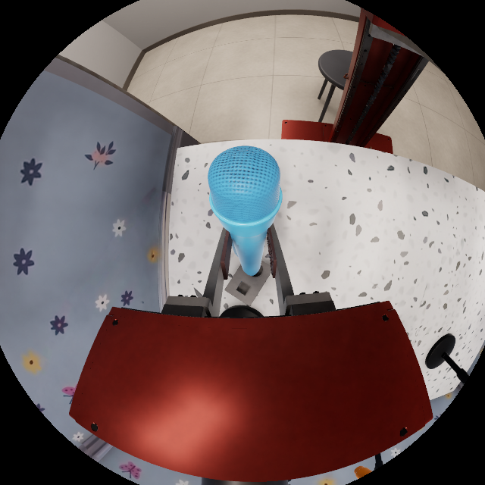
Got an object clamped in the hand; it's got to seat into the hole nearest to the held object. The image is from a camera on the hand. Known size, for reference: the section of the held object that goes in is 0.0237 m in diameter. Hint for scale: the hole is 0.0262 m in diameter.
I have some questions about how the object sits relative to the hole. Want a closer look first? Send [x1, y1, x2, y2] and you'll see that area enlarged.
[200, 230, 300, 330]
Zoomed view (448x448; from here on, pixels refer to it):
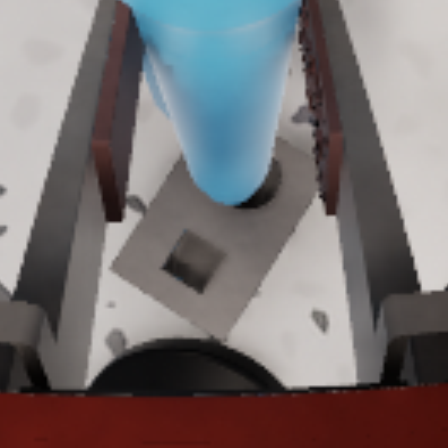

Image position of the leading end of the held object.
(230, 176)

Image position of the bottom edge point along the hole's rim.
(247, 209)

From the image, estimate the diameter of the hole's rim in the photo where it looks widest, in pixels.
68

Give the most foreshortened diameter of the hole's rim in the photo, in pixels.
67

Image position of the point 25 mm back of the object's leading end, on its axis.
(228, 157)

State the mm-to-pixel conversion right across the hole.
2.6

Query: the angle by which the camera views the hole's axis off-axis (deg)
4

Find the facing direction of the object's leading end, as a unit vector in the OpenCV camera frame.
[0.07, 0.40, 0.92]

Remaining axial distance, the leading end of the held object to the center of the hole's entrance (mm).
Unclear from nearly end-on: roughly 0 to 22 mm. A side view would help.

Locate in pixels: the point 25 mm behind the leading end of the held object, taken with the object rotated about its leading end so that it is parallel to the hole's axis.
(228, 171)

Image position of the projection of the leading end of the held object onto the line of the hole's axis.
(247, 174)

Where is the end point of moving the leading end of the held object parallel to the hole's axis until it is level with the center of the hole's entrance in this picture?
(230, 176)

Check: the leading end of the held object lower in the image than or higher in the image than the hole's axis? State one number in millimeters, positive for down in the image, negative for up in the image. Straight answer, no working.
0.4

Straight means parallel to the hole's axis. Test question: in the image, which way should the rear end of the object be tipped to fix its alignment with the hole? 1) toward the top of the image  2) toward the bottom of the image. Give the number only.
2

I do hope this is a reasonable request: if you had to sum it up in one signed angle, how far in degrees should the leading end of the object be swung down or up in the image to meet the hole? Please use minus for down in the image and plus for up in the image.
+11°

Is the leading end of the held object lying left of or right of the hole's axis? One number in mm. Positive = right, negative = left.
-6.7

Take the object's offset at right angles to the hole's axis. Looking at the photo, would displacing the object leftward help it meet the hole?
No
